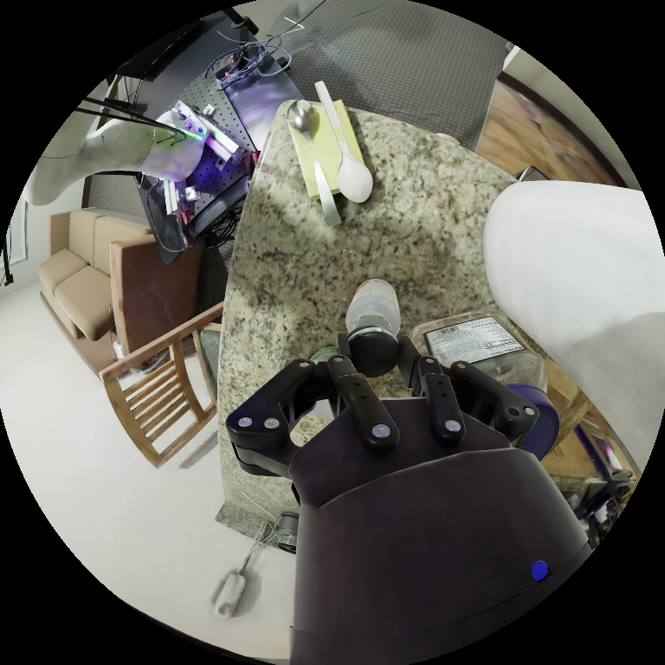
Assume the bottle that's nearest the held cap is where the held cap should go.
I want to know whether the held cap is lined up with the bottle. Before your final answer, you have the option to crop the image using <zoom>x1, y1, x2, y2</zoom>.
<zoom>320, 290, 420, 390</zoom>
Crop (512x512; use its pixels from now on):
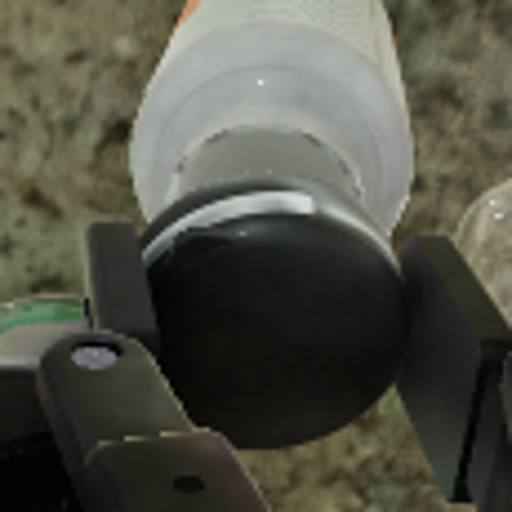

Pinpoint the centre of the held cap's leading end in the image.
(259, 288)

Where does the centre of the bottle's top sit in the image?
(263, 218)

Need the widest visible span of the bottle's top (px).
201 px

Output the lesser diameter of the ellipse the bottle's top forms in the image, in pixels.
183 px

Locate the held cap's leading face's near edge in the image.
(279, 169)

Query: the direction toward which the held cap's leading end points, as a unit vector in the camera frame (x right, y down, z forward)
[0.03, -0.55, 0.83]

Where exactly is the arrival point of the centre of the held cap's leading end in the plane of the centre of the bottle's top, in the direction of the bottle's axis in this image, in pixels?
(266, 234)

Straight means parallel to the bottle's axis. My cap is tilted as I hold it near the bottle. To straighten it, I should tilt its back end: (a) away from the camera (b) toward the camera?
b

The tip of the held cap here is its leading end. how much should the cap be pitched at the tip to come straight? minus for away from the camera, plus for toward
-9°

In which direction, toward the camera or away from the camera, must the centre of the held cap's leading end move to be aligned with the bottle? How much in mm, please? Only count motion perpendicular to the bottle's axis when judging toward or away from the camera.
Toward, 3 mm

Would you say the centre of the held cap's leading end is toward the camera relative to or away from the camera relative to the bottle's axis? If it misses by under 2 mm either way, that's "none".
Away

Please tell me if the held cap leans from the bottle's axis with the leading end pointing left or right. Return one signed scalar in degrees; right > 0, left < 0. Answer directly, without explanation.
-11

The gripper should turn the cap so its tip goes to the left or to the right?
So the tip goes to the right.
